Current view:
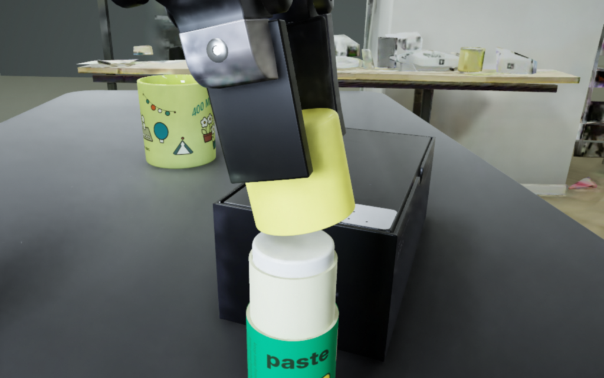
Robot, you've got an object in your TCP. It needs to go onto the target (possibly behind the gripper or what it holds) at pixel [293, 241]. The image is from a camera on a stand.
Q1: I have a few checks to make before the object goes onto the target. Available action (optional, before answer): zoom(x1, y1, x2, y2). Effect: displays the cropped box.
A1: zoom(230, 150, 390, 310)
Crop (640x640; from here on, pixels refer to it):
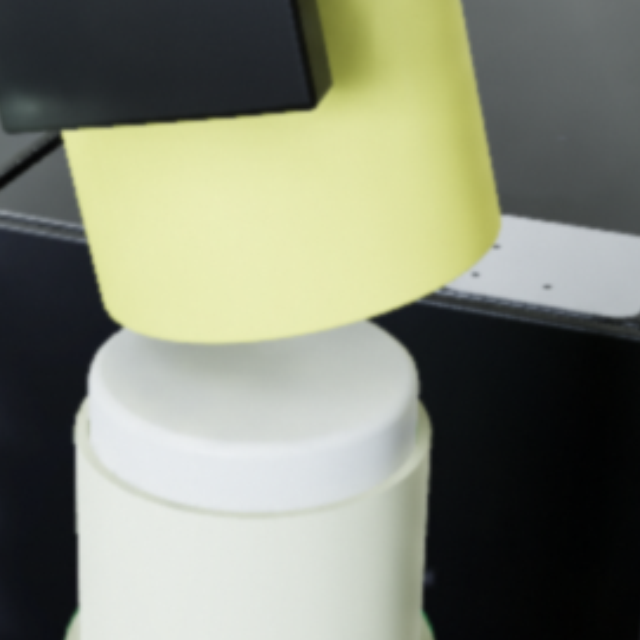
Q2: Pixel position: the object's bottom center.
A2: [301, 254]
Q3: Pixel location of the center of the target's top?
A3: [254, 364]
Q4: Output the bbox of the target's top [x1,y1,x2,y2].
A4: [86, 292, 420, 449]
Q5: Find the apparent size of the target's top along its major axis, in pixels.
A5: 334 px
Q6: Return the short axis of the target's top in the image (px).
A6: 156 px
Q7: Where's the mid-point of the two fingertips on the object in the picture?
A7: [252, 37]
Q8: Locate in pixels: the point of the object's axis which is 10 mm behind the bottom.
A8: [274, 132]
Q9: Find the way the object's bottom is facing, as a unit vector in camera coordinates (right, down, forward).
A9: [0.20, 0.93, 0.30]
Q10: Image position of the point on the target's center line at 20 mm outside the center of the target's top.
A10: [257, 114]
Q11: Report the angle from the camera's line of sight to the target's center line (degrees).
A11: 62.3 degrees
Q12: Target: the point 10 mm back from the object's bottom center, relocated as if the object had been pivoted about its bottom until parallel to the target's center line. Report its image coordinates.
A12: [304, 132]
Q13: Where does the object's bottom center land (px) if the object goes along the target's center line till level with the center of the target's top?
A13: [299, 337]
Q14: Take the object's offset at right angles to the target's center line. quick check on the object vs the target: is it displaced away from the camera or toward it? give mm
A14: away from the camera, 4.6 mm
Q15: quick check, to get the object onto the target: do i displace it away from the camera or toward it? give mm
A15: toward the camera, 4.6 mm
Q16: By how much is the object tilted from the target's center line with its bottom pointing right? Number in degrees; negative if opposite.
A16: 12.6
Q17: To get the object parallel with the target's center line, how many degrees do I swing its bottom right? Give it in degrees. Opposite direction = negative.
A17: -12.6
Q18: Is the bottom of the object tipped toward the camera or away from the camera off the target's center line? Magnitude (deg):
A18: Toward, 3.2 degrees
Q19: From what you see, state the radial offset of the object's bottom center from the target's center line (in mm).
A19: 5.8 mm
